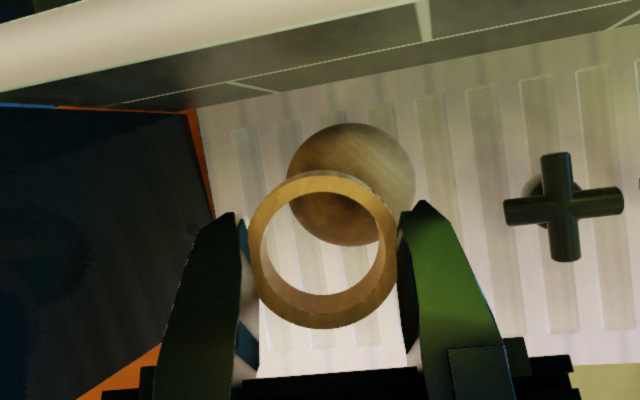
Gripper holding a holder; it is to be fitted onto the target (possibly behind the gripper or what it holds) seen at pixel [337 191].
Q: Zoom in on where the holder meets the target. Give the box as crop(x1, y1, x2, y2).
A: crop(200, 90, 440, 330)
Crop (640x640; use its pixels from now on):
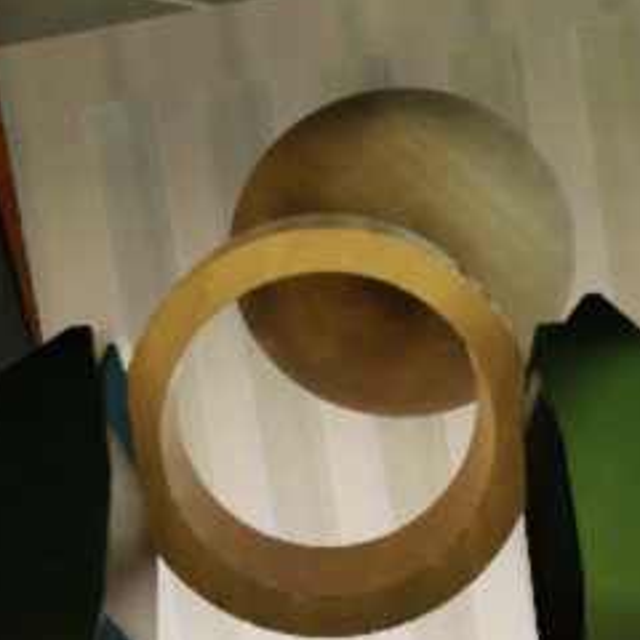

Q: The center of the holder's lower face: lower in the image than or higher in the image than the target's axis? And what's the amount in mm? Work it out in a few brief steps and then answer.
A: Leading end at [326, 402], target at [365, 270]
Gap along the axis ≈ 4.6 mm
Pushed straight on, it lands at [336, 393]
Its miss has a component of 124.0 px toward the bottom of the picture
Scale that way ≈ 8.97 px/mm
Offset = 124.0 / 8.97 = 13.8 mm
=> 13.8 mm lower
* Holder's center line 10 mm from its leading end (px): [327, 424]
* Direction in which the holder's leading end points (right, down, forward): [0.00, -0.14, 0.99]
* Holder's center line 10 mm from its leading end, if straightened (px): [305, 423]
